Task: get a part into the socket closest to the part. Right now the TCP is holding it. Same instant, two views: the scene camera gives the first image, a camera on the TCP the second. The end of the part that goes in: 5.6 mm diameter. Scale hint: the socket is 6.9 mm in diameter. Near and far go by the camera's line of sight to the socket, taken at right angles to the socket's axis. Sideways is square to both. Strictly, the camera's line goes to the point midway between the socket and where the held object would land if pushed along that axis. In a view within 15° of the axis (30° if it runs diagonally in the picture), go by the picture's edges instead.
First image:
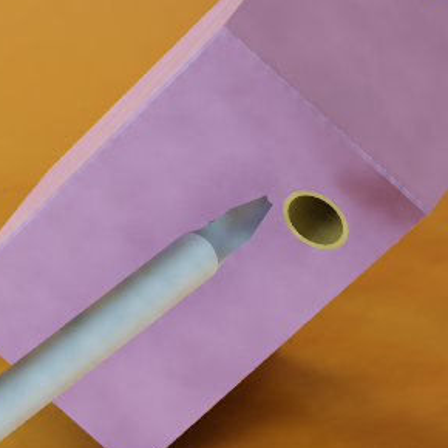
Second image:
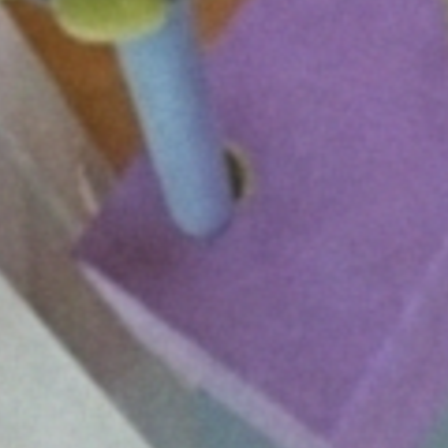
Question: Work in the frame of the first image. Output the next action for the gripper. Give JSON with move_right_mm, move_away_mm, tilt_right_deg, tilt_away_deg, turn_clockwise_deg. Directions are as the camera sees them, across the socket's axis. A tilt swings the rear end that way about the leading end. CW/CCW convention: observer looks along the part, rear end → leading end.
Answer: {"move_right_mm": 5.6, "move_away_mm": 6.2, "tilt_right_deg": 11, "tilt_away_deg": 1, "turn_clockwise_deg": 0}
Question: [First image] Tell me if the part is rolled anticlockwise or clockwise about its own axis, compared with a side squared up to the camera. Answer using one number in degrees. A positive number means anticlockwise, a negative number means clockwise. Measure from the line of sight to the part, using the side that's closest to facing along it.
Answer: -4
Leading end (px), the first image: (266, 201)
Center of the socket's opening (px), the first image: (315, 220)
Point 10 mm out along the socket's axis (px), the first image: (276, 273)
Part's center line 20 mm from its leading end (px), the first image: (159, 284)
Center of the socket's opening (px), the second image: (210, 181)
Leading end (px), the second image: (210, 236)
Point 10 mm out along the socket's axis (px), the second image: (186, 141)
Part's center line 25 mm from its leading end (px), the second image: (190, 161)
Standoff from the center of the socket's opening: 8.0 mm
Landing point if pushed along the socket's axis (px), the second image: (229, 266)
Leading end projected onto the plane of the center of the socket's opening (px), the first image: (298, 160)
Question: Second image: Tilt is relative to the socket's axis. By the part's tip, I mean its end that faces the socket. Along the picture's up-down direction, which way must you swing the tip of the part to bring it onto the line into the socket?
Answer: Downward
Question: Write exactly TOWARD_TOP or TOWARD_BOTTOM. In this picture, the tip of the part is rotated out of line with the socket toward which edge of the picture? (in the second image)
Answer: TOWARD_TOP
